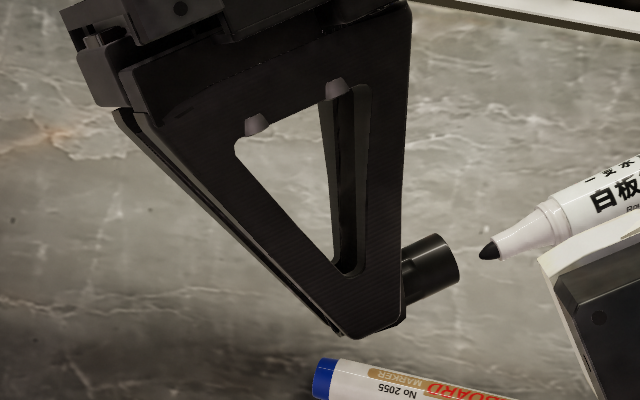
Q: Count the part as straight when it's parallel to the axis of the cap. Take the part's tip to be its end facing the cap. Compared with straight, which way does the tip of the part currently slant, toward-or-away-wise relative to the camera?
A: Away from the camera

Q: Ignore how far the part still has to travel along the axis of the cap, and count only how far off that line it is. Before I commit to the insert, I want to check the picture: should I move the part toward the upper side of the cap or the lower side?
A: Move it toward the upper side in the picture.
